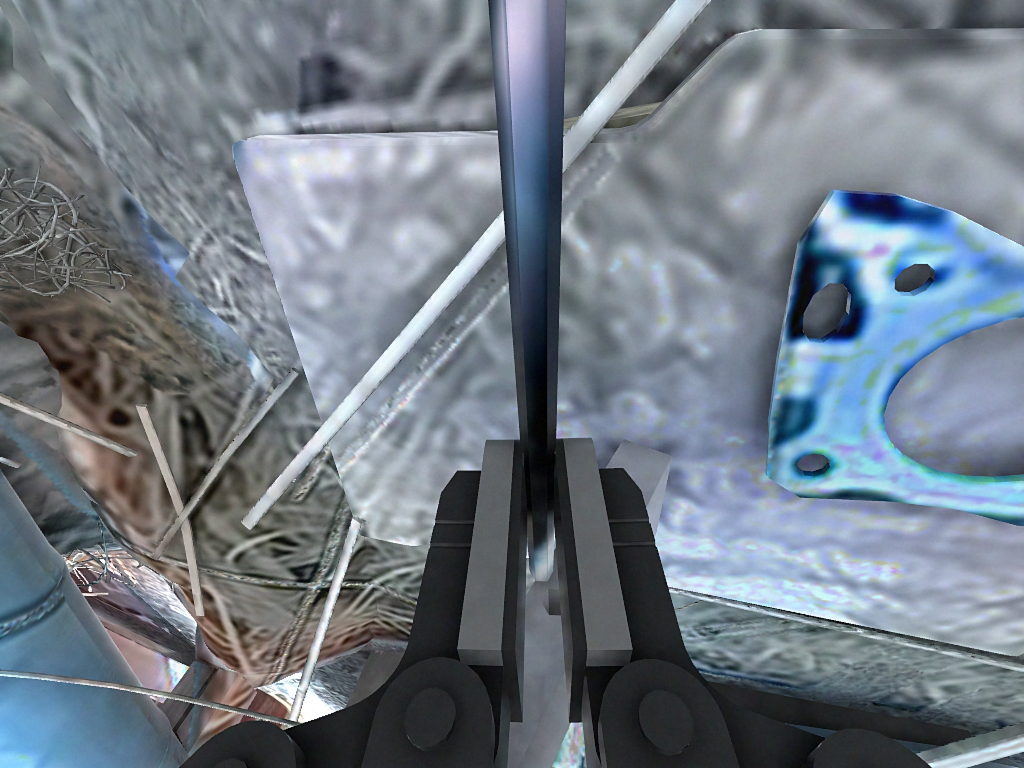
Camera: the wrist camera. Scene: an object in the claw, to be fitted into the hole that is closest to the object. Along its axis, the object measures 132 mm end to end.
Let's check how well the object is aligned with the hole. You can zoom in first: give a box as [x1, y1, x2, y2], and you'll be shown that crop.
[430, 440, 620, 630]
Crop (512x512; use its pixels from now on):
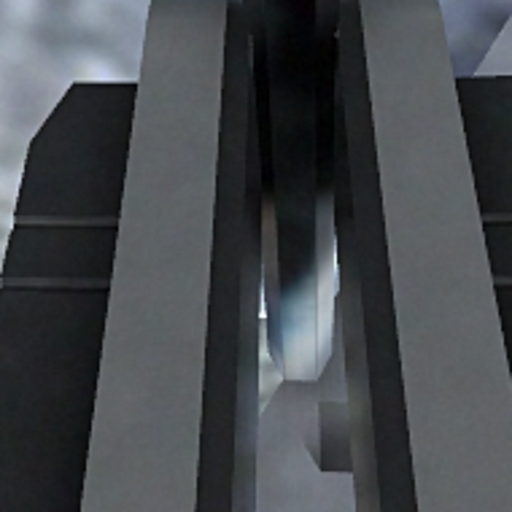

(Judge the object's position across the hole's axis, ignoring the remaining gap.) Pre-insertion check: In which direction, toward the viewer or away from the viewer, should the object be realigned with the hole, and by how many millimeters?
Toward the viewer, 7.3 mm

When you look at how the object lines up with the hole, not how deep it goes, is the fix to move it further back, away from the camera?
No

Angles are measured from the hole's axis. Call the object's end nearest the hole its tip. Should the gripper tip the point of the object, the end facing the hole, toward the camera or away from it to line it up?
Toward the camera

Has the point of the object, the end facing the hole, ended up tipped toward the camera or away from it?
Away from it

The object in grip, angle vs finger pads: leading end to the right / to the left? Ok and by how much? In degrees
0°

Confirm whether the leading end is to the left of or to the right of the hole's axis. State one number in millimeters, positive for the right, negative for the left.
-3.5

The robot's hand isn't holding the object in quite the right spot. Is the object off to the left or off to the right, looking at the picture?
It's off to the left.

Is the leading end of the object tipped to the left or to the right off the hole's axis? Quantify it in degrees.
left, 1°

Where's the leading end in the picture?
(300, 352)

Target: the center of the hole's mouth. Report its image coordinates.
(340, 436)

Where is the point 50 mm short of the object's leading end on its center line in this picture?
(292, 49)

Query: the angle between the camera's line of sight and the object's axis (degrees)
21°

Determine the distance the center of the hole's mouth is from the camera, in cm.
12.3 cm

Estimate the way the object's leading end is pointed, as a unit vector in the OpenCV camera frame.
[0.06, 0.69, 0.73]

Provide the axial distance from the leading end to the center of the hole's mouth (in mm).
1.4 mm

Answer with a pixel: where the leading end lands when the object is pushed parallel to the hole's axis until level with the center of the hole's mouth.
(300, 361)
